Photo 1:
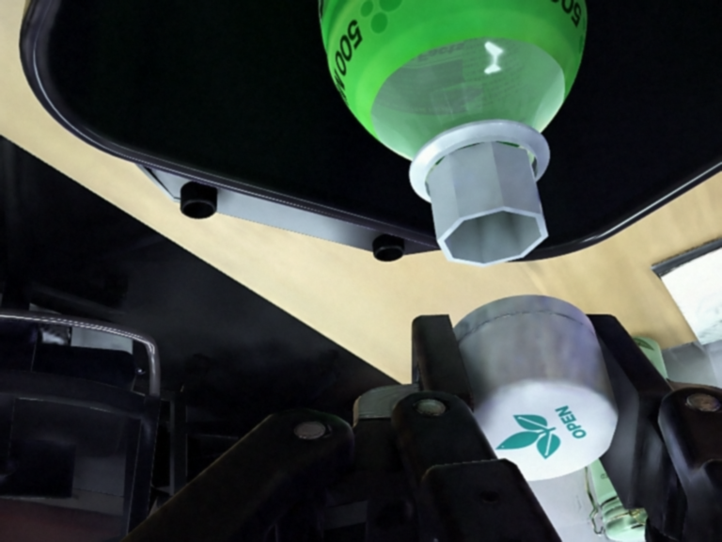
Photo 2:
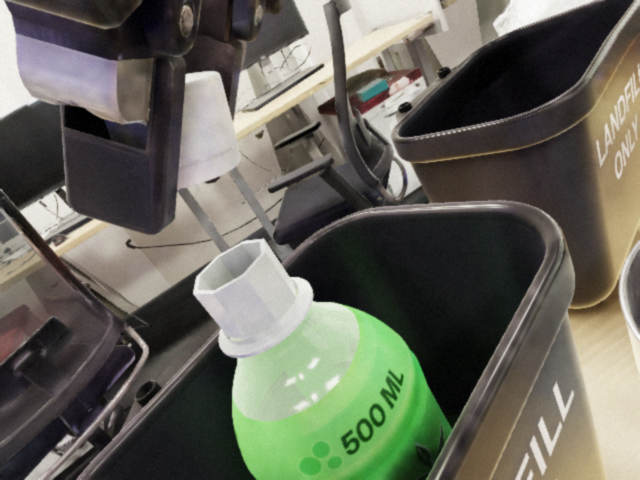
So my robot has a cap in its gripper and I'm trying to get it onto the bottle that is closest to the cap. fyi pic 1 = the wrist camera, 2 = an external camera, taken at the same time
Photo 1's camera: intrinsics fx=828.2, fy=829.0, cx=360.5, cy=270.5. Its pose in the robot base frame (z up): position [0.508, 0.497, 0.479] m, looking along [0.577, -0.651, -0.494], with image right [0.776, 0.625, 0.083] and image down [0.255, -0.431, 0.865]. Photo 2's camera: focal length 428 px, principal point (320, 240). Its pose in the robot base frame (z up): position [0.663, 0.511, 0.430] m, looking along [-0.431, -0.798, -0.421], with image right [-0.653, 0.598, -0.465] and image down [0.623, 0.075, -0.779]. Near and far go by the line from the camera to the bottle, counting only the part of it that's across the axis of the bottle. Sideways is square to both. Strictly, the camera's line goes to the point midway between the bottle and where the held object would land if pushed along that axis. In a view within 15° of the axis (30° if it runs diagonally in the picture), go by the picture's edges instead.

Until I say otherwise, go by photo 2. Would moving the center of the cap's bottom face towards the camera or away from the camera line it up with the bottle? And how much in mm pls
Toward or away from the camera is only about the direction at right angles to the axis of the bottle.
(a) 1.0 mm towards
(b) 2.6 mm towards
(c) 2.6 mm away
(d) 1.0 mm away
c

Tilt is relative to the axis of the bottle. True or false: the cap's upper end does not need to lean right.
true
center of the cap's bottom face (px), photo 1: (518, 348)
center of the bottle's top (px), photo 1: (492, 238)
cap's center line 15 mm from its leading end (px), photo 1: (531, 409)
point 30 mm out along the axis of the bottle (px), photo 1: (517, 366)
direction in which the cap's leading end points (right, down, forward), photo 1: [-0.01, -0.66, 0.75]
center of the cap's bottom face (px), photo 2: (182, 171)
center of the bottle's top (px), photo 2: (229, 265)
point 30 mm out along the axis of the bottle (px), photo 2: (162, 174)
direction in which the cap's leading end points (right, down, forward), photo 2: [0.15, 0.88, 0.46]
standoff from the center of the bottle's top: 28.5 mm
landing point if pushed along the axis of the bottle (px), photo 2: (244, 258)
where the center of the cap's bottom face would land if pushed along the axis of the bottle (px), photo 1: (494, 226)

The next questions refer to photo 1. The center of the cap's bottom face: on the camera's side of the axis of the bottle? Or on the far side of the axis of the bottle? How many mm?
camera's side, 5.0 mm
